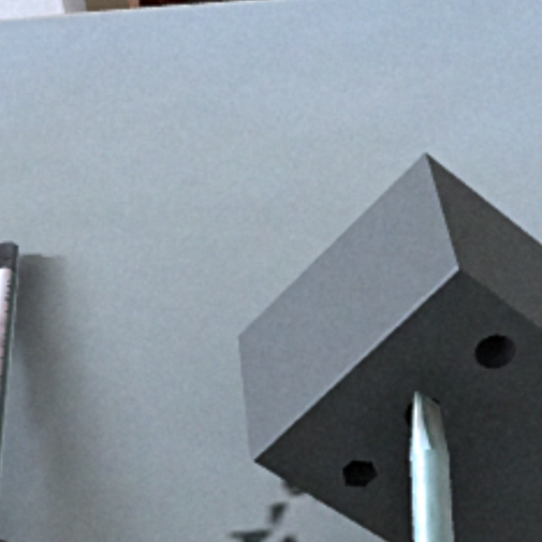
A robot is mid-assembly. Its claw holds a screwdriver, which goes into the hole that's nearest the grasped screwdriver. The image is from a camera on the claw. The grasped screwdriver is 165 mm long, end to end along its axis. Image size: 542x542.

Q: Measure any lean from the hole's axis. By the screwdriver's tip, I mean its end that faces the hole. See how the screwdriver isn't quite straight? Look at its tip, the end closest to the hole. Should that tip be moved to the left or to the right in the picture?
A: Left
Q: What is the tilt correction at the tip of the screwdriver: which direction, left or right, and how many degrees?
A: Left, 8°
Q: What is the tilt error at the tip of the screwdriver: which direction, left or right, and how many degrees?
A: Right, 8°
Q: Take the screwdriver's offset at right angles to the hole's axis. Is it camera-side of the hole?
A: Yes.
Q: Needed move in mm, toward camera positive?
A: -4.8 mm
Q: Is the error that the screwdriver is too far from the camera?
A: No
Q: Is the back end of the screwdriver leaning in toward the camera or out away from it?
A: away
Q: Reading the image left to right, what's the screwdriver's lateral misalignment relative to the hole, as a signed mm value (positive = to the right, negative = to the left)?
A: +0.9 mm
